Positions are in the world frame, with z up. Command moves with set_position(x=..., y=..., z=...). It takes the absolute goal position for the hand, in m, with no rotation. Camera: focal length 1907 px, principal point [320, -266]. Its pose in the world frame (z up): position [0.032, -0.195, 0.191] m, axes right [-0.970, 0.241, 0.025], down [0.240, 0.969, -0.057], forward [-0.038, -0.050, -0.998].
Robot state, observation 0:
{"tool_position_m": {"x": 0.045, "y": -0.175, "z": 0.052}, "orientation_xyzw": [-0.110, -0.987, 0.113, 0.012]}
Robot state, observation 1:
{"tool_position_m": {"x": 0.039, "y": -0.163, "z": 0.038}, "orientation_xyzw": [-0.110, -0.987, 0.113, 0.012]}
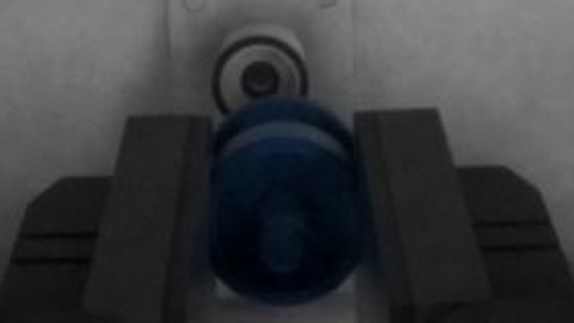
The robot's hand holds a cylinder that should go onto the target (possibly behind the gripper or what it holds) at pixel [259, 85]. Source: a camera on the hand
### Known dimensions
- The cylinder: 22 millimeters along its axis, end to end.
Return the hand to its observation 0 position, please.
set_position(x=0.045, y=-0.175, z=0.052)
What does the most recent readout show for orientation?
[-0.110, -0.987, 0.113, 0.012]
